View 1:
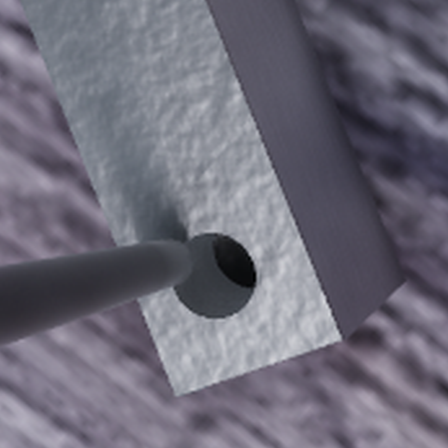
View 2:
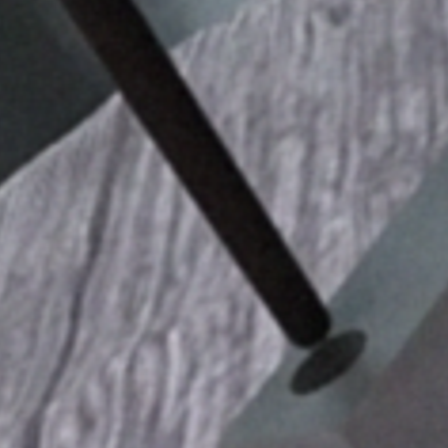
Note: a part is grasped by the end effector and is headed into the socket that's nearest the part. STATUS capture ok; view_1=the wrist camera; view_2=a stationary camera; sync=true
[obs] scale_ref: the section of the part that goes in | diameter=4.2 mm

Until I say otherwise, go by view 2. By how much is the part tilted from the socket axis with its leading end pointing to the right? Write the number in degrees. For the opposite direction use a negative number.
-5
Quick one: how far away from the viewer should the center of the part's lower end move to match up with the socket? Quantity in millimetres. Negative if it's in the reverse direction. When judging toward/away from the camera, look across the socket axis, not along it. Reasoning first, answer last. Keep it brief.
View 2: leading end at (316, 337), socket at (328, 362)
View 1: leading end at (172, 261), socket at (213, 275)
Let g be the gap along the axis, d the offset away from view 2's camera, and s the offset to the right in view 2
s ≈ 0.4 mm
In view 2 it looks 2.0 mm out along the axis: 0.92 g + 0.38 d = 2.0
In view 1 it looks -2.8 mm across the axis (down is positive): -0.75 d - 0.66 s = -2.8
Solving: g = 0.8 mm, d = 3.4 mm
Final answer: -3.4
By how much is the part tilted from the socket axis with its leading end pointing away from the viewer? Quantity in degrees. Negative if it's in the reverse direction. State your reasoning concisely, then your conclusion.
If it were straight, the part would be seen about 68° from end-on
It's seen about 70° from end-on
Its back end leans 70 - 68 = 2° away from the viewer, so its leading end points toward the viewer
Final answer: -2
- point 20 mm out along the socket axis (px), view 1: (157, 314)
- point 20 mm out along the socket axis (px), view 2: (165, 155)
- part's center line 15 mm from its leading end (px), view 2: (210, 175)
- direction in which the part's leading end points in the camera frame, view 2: [0.54, 0.75, 0.39]
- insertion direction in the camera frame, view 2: [0.60, 0.69, 0.41]
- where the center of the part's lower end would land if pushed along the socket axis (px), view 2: (322, 345)
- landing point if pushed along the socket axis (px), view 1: (174, 260)
